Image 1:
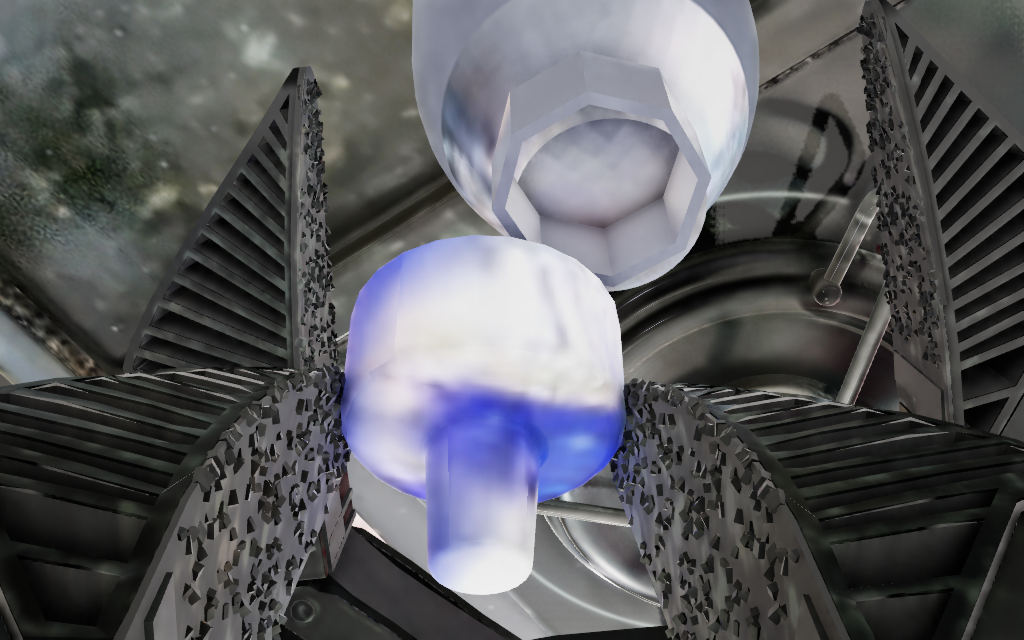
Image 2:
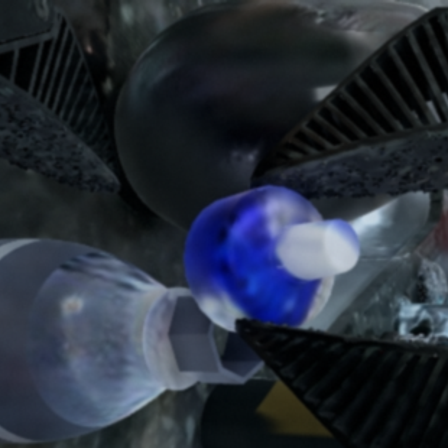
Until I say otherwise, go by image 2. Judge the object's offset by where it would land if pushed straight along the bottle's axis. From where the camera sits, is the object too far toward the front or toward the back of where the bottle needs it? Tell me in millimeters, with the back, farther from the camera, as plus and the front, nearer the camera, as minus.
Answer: -9.9 mm
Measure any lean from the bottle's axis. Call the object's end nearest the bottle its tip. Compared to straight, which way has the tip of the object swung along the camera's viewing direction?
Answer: Away from the camera
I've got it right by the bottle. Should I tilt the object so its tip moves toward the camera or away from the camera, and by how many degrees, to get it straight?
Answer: Tip toward the camera, 15°
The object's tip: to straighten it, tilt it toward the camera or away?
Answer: Toward, by 15°.
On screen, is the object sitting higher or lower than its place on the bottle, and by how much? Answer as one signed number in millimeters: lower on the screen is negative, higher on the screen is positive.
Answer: +15.1 mm
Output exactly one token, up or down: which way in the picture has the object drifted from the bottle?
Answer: up
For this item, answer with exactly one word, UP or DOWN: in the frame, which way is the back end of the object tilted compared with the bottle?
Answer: UP
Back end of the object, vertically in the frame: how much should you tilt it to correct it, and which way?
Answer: 4°, down
